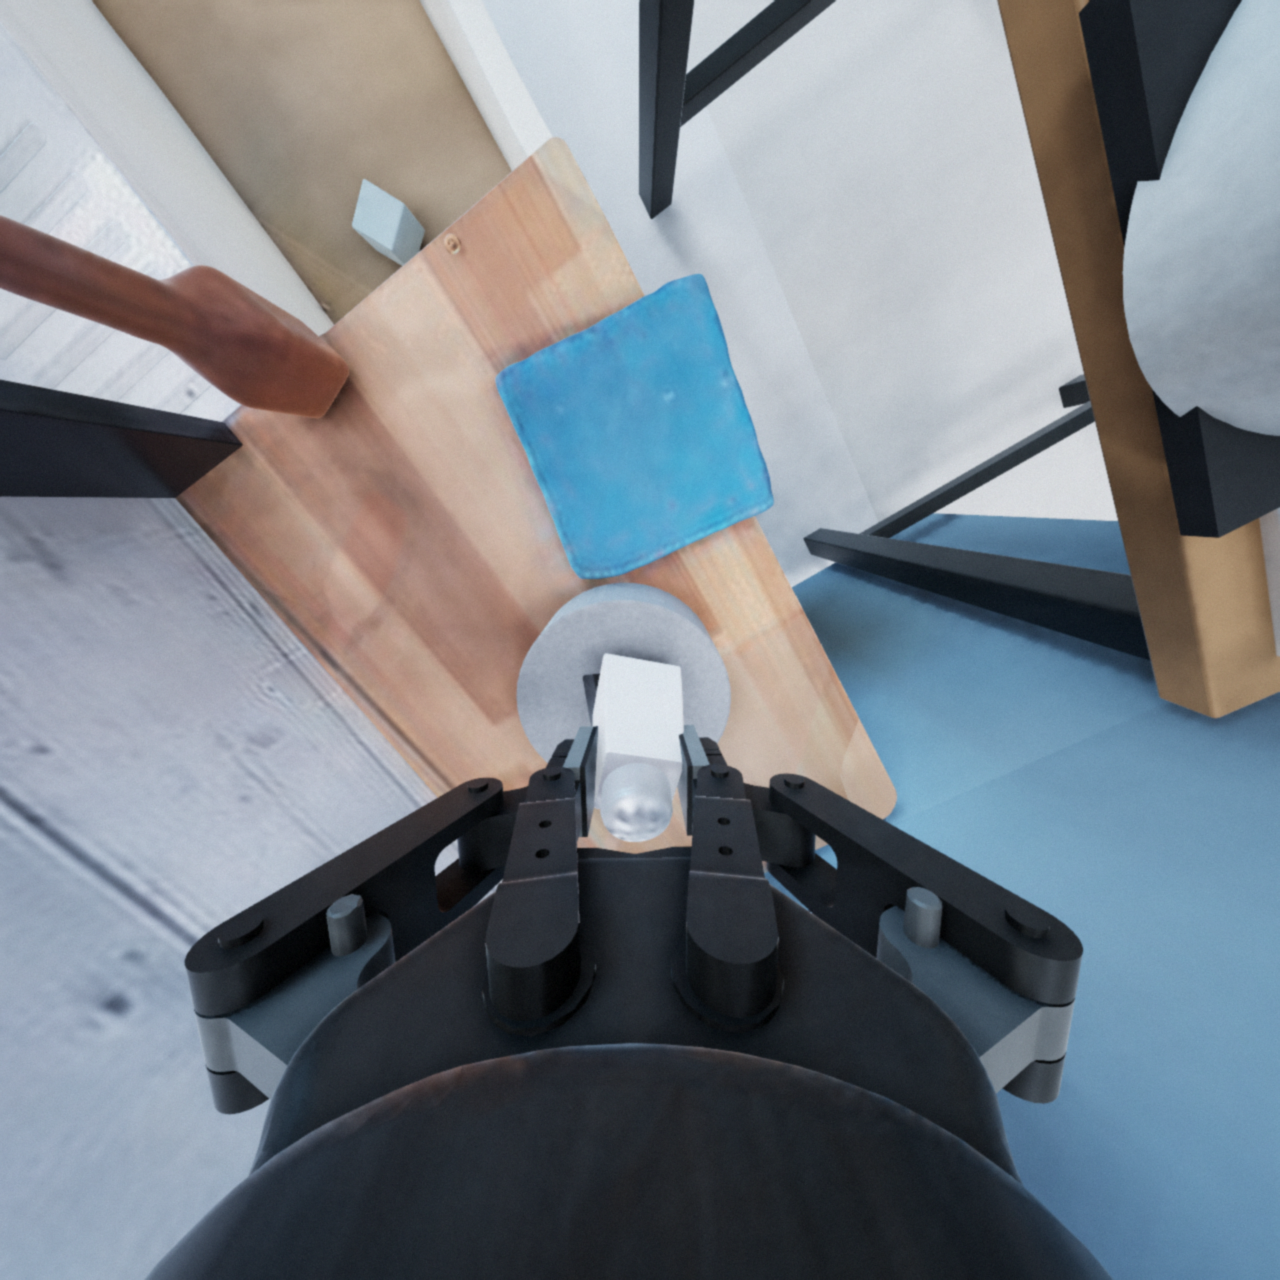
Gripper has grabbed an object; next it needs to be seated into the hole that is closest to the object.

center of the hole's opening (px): (623, 704)
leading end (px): (635, 691)
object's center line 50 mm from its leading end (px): (635, 770)
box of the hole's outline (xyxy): [582, 667, 663, 740]
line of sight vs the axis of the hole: 28 deg
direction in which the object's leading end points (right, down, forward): [-0.01, -0.43, 0.90]
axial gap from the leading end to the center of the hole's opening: 10 mm
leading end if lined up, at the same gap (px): (623, 715)
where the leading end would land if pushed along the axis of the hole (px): (635, 682)

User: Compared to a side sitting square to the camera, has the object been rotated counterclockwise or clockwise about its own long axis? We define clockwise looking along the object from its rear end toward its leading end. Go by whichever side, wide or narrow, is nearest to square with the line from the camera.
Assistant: clockwise

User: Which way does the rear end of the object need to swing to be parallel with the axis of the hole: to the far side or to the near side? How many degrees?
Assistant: near side, 7 deg

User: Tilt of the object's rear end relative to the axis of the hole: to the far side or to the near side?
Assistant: far side

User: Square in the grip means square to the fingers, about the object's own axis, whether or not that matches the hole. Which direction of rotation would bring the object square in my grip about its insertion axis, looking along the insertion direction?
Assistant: Counterclockwise

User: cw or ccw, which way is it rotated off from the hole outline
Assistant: cw

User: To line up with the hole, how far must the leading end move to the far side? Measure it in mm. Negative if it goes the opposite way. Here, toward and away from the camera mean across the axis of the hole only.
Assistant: +12

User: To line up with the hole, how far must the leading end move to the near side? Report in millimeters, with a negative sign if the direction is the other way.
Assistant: -12
